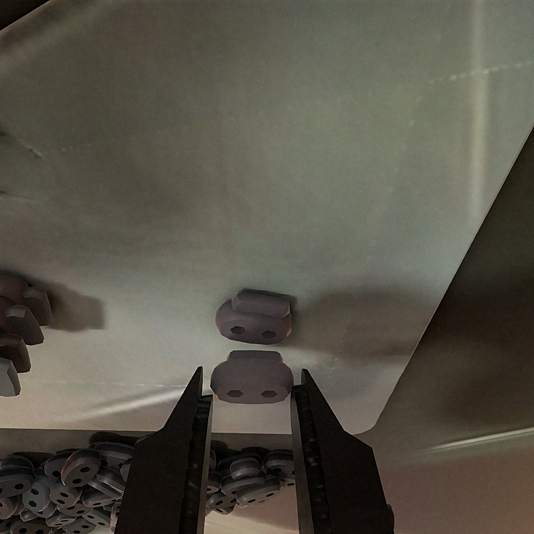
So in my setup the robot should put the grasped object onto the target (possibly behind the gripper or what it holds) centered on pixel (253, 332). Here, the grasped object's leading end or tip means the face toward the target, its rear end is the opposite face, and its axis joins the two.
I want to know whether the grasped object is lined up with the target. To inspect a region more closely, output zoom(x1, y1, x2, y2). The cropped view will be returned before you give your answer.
zoom(190, 290, 330, 430)
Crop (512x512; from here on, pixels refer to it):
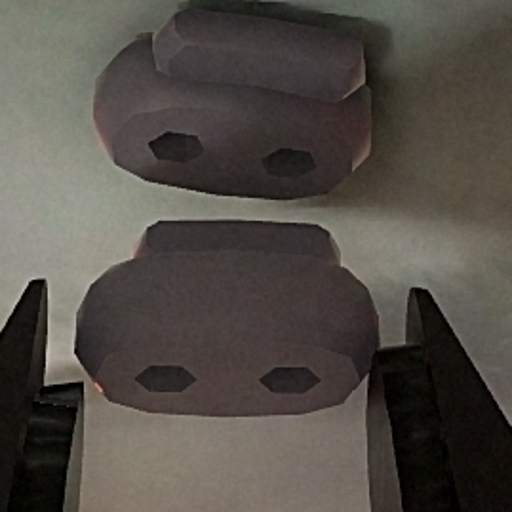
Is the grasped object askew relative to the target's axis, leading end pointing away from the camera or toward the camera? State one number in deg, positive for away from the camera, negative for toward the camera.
1
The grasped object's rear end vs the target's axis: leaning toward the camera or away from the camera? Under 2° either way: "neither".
neither
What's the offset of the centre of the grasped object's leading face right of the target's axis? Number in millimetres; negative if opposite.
-0.2
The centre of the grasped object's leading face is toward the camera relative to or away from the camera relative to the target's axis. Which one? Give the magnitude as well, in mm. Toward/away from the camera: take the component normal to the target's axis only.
away, 2.0 mm
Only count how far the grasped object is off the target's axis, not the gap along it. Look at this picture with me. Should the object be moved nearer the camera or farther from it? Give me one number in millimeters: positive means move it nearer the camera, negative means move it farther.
+2.0 mm
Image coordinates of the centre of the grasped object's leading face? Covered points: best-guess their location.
[228, 291]
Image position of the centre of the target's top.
[232, 154]
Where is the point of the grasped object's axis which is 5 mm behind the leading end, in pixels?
[228, 352]
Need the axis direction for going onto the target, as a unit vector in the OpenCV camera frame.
[0.00, -0.77, 0.64]
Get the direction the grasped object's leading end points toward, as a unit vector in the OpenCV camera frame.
[-0.01, -0.76, 0.65]
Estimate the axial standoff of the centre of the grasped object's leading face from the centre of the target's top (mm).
10.8 mm
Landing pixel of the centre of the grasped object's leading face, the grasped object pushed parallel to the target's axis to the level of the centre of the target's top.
[230, 168]
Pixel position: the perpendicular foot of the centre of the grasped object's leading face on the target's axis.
[231, 278]
